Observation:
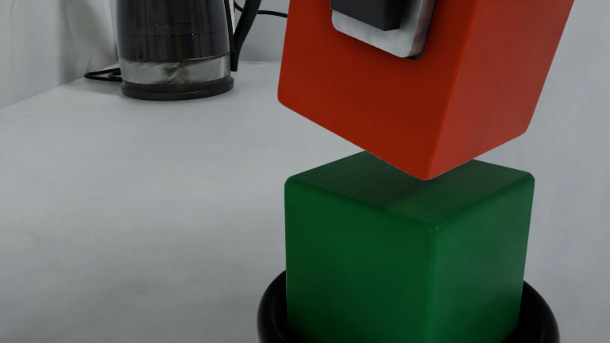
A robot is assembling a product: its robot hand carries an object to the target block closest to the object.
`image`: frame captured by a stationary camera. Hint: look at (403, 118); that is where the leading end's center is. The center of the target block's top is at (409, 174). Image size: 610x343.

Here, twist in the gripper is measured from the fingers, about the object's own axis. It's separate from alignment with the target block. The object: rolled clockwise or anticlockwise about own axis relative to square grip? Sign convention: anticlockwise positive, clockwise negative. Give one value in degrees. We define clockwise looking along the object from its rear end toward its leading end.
1

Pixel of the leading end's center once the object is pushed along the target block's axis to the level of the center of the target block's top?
(401, 171)

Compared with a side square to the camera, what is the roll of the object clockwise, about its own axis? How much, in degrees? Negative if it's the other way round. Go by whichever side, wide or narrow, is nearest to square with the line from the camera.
31

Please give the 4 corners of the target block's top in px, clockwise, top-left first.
(281, 176), (393, 138), (538, 172), (434, 228)

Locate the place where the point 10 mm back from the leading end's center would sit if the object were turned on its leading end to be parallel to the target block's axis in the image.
(404, 81)

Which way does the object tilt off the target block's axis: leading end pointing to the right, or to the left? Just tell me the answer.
left

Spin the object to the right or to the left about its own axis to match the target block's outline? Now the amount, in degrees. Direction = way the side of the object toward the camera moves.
1° left

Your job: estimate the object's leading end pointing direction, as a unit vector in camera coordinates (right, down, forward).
[-0.14, 0.86, 0.49]

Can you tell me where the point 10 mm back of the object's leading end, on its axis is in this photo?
(411, 83)

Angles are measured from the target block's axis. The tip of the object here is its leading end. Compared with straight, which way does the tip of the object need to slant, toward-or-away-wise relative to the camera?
Toward the camera

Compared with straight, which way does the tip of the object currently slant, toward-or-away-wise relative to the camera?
Away from the camera
